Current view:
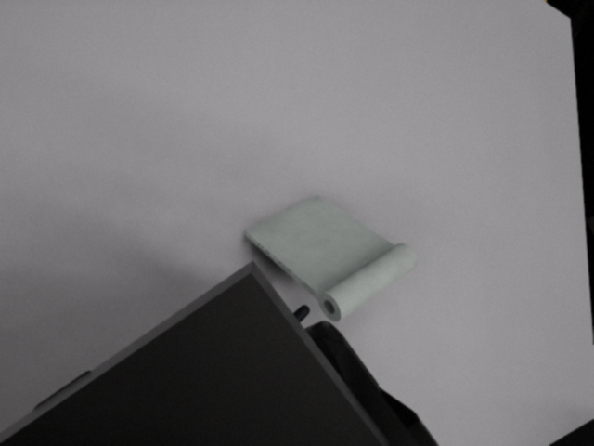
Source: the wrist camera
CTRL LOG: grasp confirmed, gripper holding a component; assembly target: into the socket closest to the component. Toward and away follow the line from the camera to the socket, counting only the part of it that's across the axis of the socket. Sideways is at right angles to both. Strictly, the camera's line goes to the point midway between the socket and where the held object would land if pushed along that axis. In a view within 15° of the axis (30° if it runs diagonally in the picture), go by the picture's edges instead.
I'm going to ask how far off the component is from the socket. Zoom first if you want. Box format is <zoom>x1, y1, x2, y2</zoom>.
<zoom>280, 240, 380, 340</zoom>
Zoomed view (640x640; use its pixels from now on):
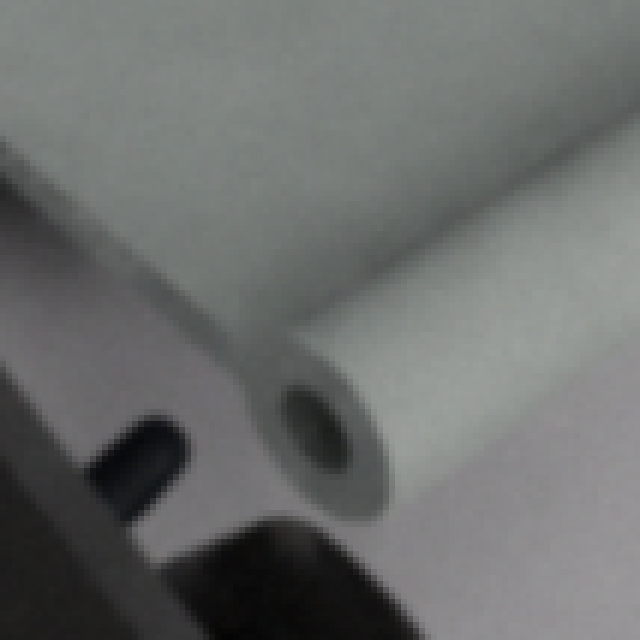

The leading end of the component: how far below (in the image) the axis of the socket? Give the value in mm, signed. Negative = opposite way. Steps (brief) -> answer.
Leading end at [179, 428], socket at [315, 429]
Gap along the axis ≈ 10.3 mm
Pushed straight in, it lands at [305, 347]
Its miss has a component of 74.3 px toward the top of the picture
Scale that way ≈ 16.51 px/mm
Offset = 74.3 / 16.51 = 4.5 mm
So: -4.5

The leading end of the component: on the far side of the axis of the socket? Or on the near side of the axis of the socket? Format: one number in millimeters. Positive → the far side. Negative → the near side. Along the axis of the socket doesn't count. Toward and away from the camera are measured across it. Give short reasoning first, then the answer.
Leading end at [179, 428], socket at [315, 429]
Gap along the axis ≈ 10.3 mm
Pushed straight in, it lands at [305, 347]
Its miss has a component of 36.9 px to the near side
Scale that way ≈ 8.26 px/mm
Offset = 36.9 / 8.26 = 4.5 mm
So: -4.5

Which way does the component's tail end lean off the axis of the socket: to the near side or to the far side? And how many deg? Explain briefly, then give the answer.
If it were straight, the component would be seen about 62° from end-on
It's seen about 80° from end-on
Its tail end leans 80 - 62 = 18° to the far side, so its leading end points to the near side
So: Far side, 18°

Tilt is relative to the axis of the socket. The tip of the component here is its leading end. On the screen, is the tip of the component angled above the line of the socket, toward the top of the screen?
Yes

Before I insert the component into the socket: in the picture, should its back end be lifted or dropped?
Lifted

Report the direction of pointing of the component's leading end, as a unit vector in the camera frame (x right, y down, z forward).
[0.72, -0.64, 0.27]

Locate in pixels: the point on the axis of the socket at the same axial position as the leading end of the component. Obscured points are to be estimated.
[191, 511]
